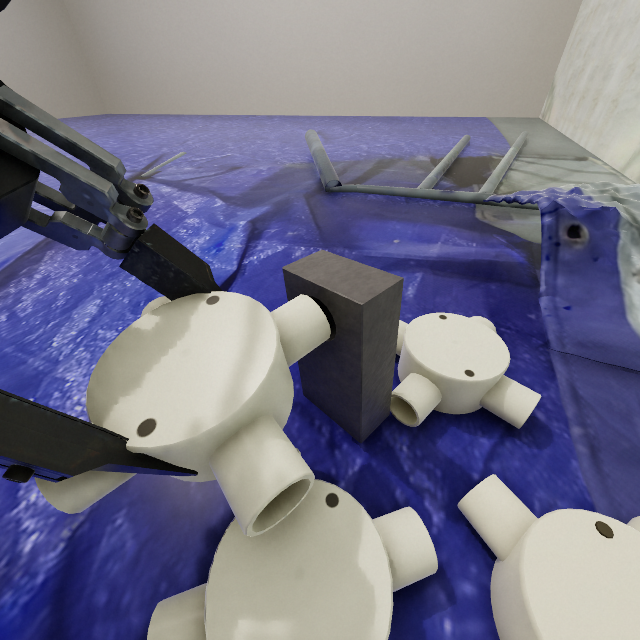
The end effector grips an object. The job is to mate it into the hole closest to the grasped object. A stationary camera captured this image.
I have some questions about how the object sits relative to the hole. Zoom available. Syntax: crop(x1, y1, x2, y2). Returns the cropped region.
crop(110, 220, 440, 550)
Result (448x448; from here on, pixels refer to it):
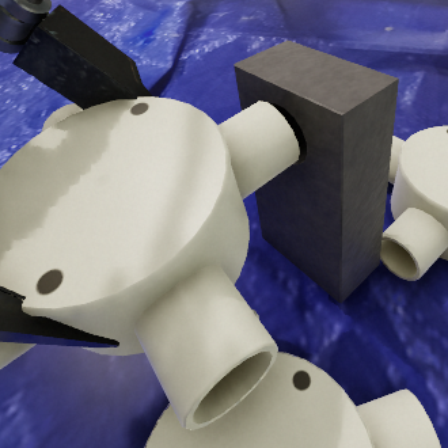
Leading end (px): (277, 131)
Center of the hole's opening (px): (282, 134)
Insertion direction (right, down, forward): [0.73, -0.45, 0.52]
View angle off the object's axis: 69 deg
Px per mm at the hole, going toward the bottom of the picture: 2.7
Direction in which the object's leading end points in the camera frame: [0.78, -0.51, 0.37]
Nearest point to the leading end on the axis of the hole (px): (272, 140)
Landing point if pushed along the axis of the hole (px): (287, 125)

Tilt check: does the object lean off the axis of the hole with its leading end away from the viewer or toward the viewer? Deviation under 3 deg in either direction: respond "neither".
Toward

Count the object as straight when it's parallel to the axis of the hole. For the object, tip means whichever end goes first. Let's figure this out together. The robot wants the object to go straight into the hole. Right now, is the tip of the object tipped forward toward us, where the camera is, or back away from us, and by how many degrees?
Forward toward us, 10 degrees.

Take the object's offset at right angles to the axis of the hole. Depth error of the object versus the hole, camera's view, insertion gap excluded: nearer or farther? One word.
nearer

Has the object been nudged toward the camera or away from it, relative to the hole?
Toward it

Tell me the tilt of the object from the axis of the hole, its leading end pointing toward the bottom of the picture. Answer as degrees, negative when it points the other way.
-2

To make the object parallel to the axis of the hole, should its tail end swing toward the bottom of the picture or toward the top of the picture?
Up
